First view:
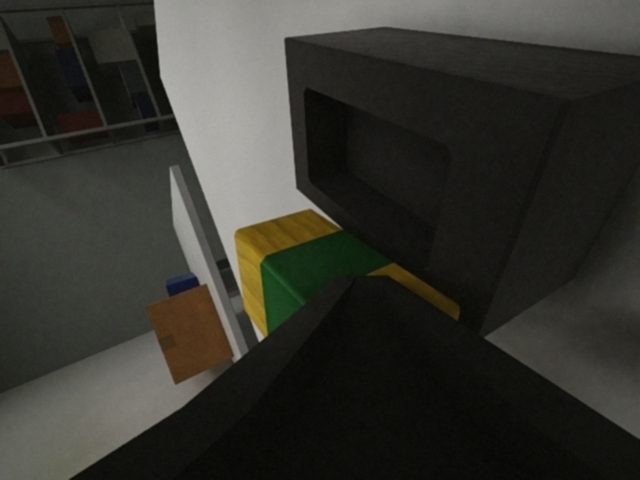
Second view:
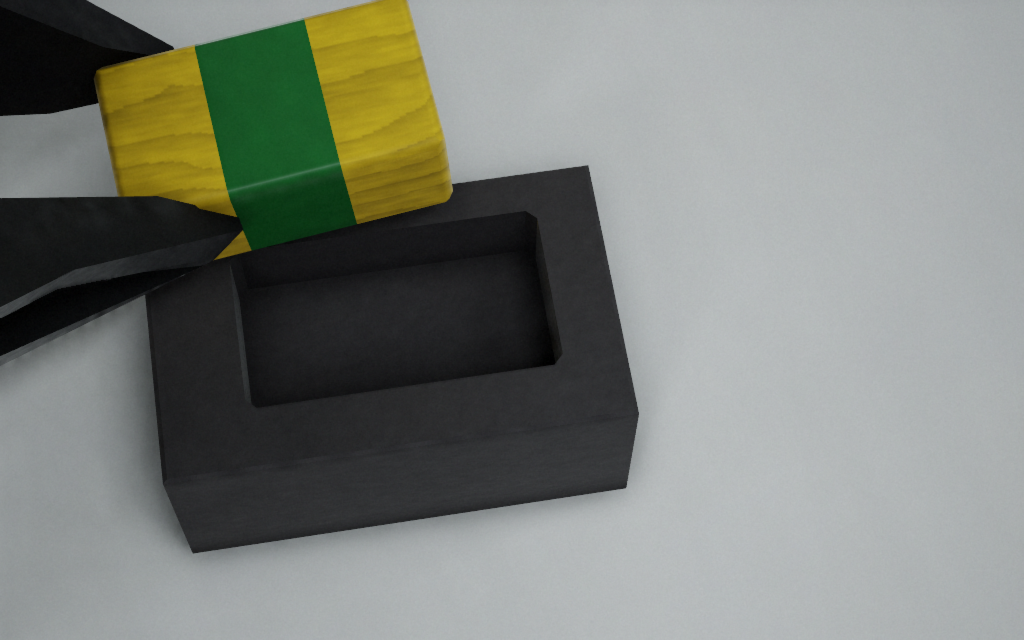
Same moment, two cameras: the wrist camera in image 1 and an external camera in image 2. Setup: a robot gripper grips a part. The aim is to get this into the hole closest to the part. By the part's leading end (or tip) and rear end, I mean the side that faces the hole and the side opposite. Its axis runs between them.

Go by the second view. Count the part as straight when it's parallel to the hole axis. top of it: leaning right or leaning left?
left

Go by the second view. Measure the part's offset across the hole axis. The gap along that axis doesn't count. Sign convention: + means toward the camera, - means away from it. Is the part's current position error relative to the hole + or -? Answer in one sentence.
The error is -.

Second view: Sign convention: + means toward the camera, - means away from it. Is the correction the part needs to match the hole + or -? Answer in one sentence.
The correction is +.

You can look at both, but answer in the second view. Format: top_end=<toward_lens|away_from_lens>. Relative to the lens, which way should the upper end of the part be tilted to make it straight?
top_end=away_from_lens

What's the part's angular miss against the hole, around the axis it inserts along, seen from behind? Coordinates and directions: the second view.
5 degrees counterclockwise

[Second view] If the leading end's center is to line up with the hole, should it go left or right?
right

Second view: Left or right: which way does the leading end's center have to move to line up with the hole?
right
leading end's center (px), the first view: (367, 289)
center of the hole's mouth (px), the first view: (357, 170)
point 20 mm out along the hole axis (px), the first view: (274, 195)
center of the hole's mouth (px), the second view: (394, 307)
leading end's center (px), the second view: (287, 166)
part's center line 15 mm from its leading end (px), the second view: (273, 124)
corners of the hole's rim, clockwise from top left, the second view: (228, 252), (535, 209), (564, 363), (246, 409)
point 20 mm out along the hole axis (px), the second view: (387, 245)
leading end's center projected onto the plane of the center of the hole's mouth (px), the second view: (291, 183)
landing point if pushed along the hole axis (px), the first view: (386, 281)

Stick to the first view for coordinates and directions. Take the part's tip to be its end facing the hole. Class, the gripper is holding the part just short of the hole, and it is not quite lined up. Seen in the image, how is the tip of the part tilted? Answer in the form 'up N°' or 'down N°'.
down 2°
